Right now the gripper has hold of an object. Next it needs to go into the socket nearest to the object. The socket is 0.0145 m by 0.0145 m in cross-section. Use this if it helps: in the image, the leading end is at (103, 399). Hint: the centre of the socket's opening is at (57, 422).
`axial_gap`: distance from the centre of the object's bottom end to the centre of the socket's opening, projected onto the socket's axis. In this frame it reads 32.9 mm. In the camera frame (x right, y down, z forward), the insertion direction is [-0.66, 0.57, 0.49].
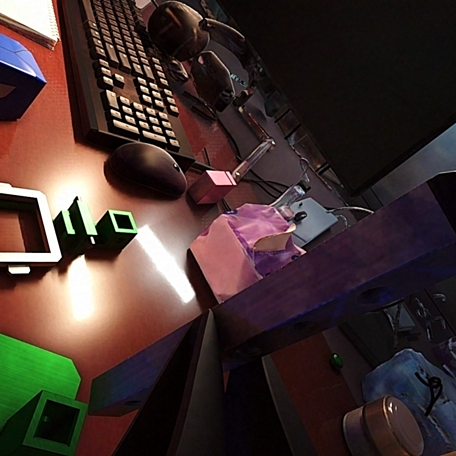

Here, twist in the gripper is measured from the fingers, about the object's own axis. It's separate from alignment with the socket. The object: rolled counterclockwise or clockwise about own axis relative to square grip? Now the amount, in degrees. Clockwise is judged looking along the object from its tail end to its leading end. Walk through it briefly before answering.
Across its leading end, its midline runs from (101, 416) to (104, 383)
Square in the fingers, that would run from (98, 416) to (107, 384)
So it's rolled about 12° counterclockwise
Answer: 12 degrees counterclockwise
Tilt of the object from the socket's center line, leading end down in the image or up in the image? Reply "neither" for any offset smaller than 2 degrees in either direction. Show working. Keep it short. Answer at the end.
Leading end at (103, 399)
50 mm back along its center line: (168, 366)
If it were straight, that would be at (171, 351)
The difference has a component of 15.0 px down in the image
At about 2.62 px/mm, that's 15.0 / 2.62 = 5.7 mm
Its tail end leans asin(5.7 / 50) = 7° that way, so its leading end points up in the image
Answer: up
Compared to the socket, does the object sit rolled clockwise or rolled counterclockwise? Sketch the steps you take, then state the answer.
Across its leading end, its midline runs from (101, 416) to (104, 383)
Matched to the socket, that would run from (98, 415) to (107, 384)
So it's rolled about 12° counterclockwise
Answer: counterclockwise
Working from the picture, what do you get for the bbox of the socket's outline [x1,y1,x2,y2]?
[34, 400, 78, 445]
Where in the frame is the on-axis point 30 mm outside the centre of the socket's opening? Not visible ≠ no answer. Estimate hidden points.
(88, 400)
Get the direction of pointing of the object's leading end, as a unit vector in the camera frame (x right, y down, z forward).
[-0.65, 0.50, 0.57]
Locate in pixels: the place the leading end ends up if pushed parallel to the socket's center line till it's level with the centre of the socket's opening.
(68, 423)
